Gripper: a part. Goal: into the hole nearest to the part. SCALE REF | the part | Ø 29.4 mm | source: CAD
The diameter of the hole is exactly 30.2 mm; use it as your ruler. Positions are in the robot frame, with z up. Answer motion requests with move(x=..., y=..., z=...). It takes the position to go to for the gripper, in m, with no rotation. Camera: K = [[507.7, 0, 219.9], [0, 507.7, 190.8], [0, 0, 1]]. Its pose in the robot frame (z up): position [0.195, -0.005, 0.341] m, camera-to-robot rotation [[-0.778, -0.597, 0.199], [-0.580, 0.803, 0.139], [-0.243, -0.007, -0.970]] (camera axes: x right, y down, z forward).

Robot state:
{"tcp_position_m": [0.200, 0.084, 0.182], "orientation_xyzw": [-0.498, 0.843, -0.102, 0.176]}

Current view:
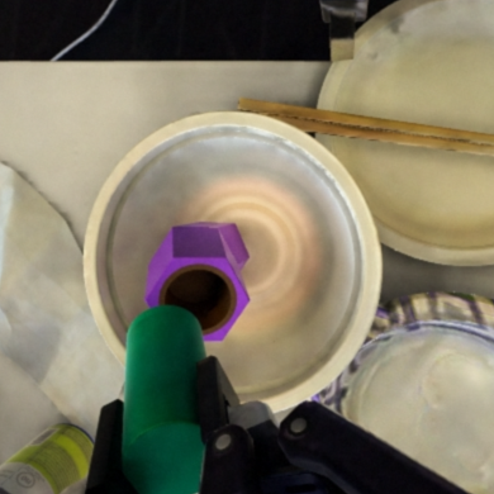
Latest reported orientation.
[-0.498, 0.843, -0.102, 0.176]
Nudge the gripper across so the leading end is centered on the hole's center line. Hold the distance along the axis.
move(x=0.189, y=0.075, z=0.177)
